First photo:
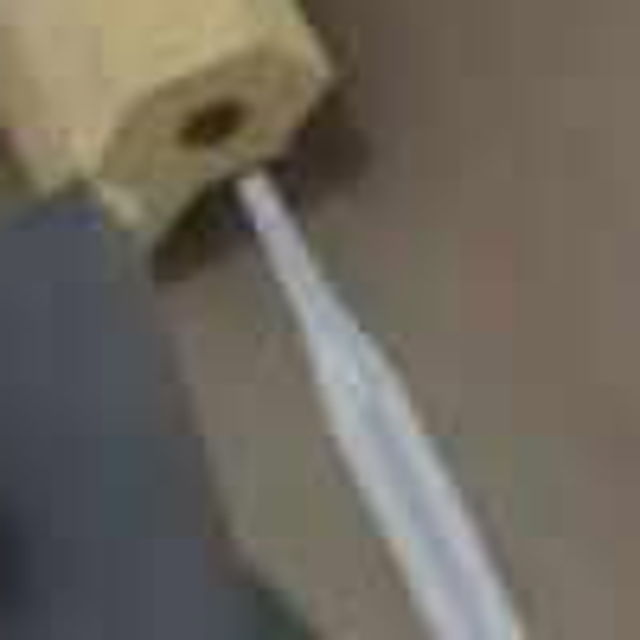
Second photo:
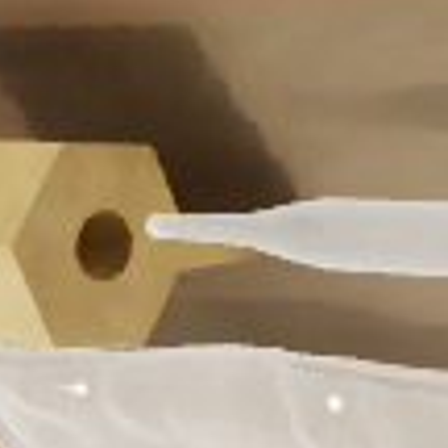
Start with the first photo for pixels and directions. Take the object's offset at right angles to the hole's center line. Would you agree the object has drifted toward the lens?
No
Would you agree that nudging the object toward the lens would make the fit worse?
No
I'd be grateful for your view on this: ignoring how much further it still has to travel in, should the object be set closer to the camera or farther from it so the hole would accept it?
closer
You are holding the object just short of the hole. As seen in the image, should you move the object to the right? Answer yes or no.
No
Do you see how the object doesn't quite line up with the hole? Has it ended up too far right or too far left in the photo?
It's ended up too far right.
